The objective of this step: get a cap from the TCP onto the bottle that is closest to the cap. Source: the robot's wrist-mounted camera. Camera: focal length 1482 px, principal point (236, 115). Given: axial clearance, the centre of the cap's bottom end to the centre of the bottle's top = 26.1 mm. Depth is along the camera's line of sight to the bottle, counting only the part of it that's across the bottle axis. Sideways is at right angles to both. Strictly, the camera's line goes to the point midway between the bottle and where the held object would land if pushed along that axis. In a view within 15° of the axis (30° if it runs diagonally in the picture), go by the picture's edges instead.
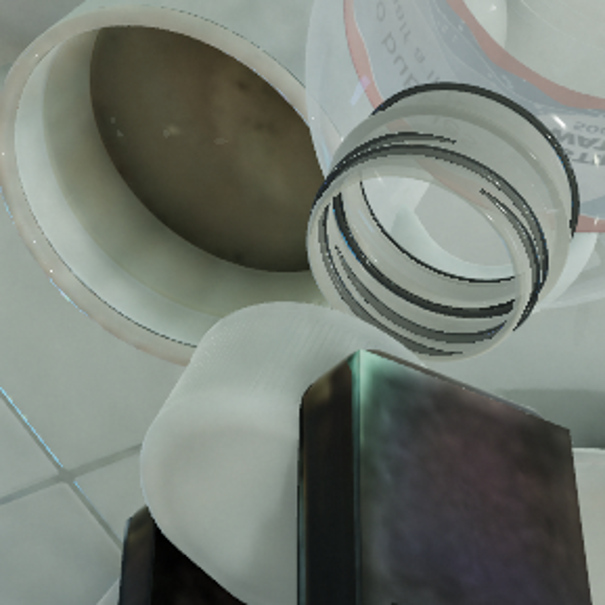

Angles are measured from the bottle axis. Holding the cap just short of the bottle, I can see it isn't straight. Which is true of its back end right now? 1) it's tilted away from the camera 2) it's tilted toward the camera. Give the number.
1

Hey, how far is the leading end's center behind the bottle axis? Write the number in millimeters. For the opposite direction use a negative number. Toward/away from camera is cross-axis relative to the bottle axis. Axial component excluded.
-1.9

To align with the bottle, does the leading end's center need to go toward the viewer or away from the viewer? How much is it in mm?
Away, 1.9 mm
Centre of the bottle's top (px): (411, 269)
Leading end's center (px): (325, 417)
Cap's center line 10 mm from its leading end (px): (283, 496)
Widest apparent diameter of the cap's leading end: 294 px
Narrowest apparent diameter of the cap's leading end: 198 px
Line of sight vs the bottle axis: 40°
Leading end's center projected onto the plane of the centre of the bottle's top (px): (422, 260)
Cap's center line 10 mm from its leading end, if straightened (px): (279, 491)
